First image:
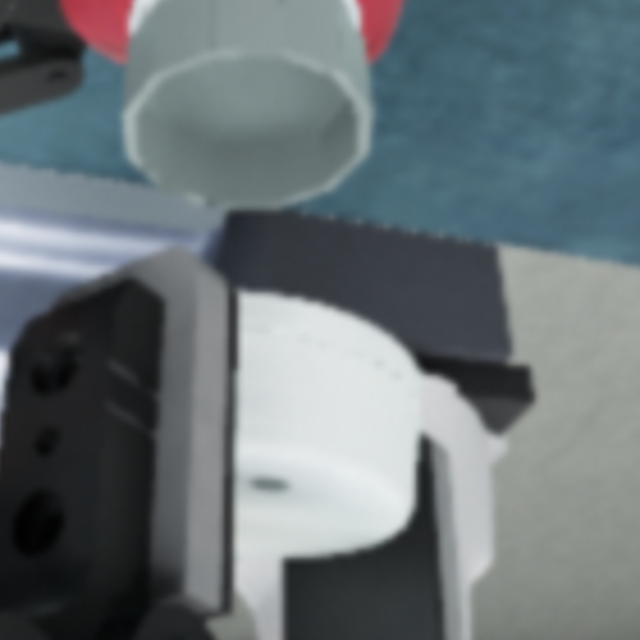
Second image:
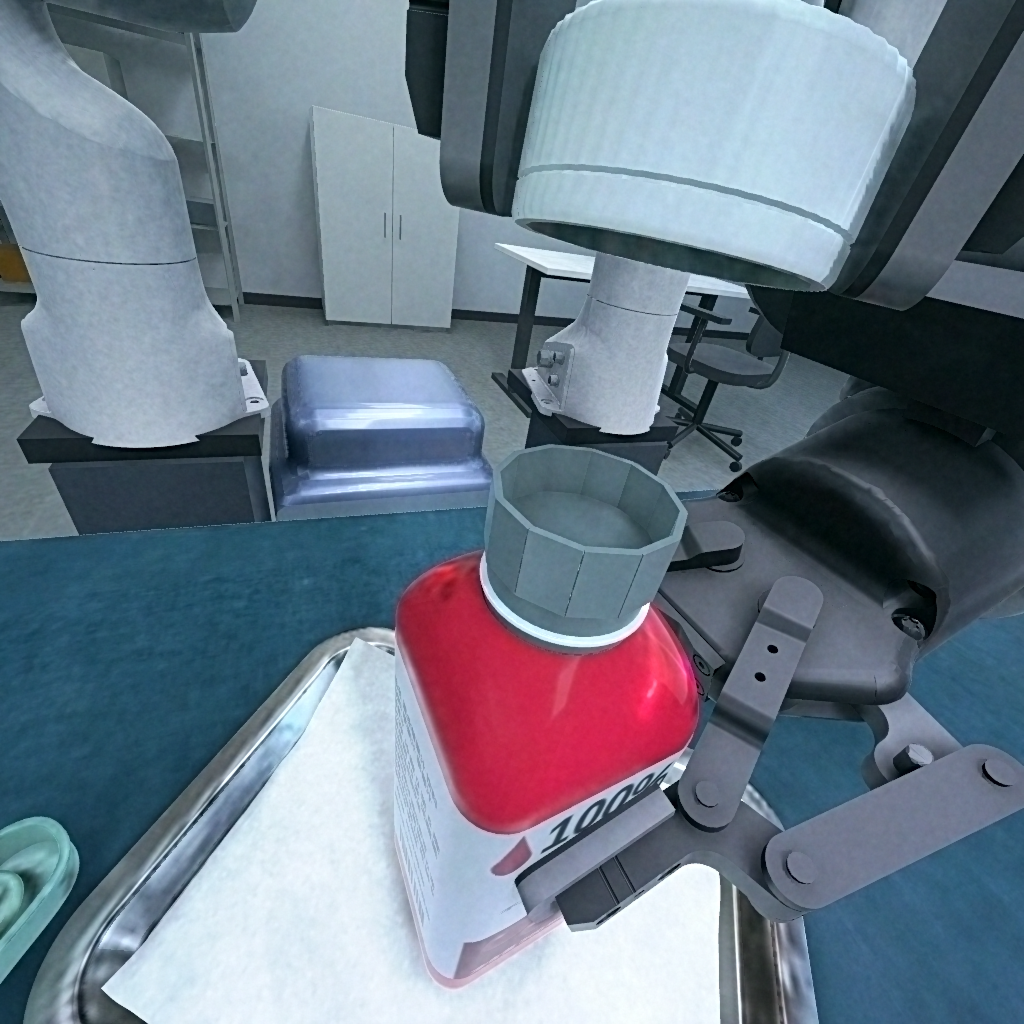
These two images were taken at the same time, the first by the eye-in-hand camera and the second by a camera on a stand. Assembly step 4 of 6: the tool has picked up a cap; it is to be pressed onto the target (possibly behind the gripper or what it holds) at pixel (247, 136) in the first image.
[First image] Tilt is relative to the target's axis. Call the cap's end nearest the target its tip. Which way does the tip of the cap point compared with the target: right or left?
Right

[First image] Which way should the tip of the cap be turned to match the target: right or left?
Left

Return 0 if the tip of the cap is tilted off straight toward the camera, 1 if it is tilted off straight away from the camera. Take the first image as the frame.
0

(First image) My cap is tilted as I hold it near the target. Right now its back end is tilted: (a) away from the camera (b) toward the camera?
a

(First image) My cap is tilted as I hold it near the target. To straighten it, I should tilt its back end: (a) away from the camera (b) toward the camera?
b
